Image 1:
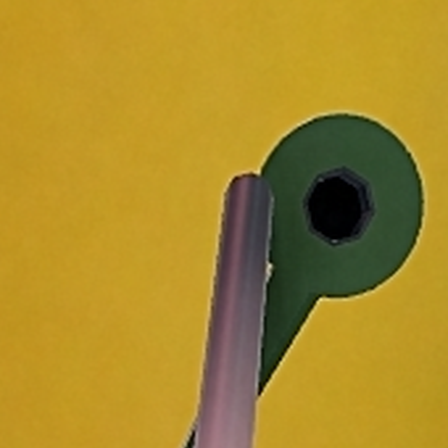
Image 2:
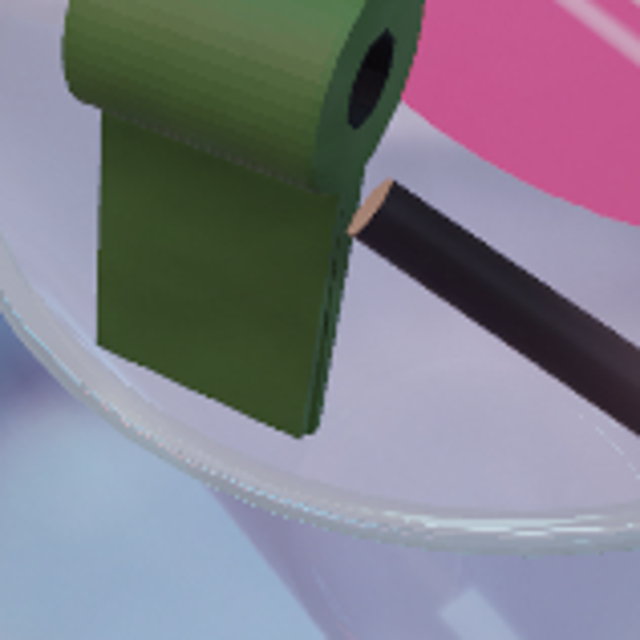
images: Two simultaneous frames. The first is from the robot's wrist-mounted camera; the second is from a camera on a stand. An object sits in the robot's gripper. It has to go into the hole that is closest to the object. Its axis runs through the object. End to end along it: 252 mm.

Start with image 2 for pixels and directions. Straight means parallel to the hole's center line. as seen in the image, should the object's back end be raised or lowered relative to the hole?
it should be raised.

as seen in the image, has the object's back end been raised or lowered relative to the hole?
it's been lowered.

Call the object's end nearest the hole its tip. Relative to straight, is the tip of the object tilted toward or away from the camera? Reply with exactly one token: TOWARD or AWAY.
TOWARD

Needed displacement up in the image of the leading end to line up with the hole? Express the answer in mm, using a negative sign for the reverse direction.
+8.0

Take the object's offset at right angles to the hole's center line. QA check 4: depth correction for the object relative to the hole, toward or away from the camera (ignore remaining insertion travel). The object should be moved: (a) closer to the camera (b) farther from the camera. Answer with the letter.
b

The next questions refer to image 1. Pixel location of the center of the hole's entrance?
(338, 206)

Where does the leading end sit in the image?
(249, 194)

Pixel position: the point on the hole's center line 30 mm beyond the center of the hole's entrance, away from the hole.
(354, 201)

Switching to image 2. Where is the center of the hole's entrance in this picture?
(371, 80)

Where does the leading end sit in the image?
(369, 206)

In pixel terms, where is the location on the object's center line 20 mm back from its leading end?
(625, 383)

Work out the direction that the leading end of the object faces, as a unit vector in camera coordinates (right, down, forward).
[-0.82, -0.57, 0.03]

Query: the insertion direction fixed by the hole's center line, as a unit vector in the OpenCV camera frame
[-0.80, -0.33, 0.50]

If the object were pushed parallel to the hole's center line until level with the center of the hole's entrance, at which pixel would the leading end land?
(309, 183)

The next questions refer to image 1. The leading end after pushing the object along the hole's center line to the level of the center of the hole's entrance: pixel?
(248, 195)

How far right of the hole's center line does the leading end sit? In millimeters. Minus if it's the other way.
-9.1

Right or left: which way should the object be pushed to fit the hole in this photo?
It should be pushed to the right.
